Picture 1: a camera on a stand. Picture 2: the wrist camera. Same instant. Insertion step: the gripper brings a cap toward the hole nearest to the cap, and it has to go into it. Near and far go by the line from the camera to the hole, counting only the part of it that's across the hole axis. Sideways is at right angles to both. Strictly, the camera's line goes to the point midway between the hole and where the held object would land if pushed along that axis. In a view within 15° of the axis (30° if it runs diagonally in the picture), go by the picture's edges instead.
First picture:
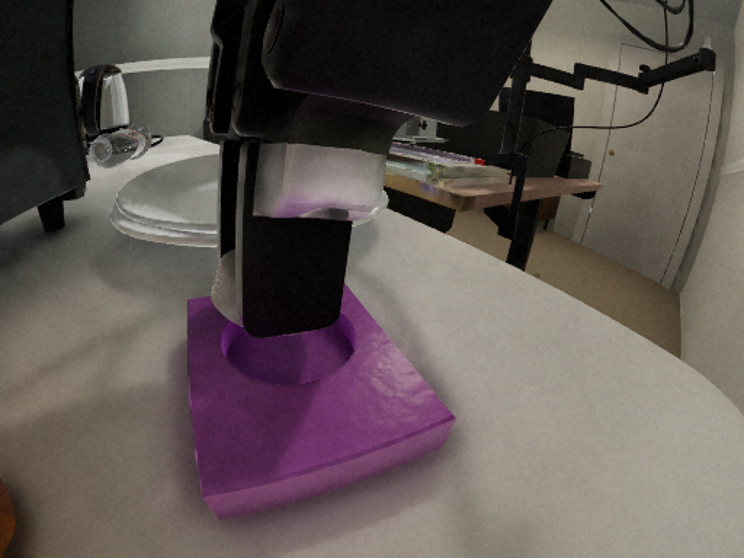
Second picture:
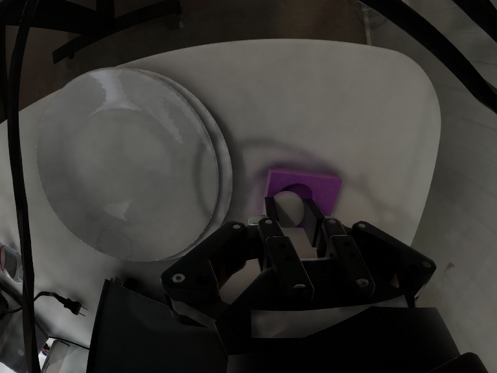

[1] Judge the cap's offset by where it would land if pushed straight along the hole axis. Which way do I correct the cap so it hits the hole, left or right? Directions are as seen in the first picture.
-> right
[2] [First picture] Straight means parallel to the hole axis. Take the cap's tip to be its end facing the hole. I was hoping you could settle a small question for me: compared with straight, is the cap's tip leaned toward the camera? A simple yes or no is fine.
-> Yes
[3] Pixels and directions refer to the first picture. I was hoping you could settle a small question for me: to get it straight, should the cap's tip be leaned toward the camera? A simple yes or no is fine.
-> No
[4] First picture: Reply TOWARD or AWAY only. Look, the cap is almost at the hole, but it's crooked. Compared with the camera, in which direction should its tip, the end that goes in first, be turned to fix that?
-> AWAY
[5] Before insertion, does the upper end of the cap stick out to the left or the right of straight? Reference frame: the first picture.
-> right
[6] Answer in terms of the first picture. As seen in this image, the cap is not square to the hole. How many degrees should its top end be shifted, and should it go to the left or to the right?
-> 17 degrees, to the left
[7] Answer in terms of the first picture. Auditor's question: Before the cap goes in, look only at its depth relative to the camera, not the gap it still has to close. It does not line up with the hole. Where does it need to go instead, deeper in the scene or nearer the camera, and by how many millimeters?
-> Nearer the camera, 7 mm
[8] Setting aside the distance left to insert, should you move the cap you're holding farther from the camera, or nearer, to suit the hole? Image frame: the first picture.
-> Nearer
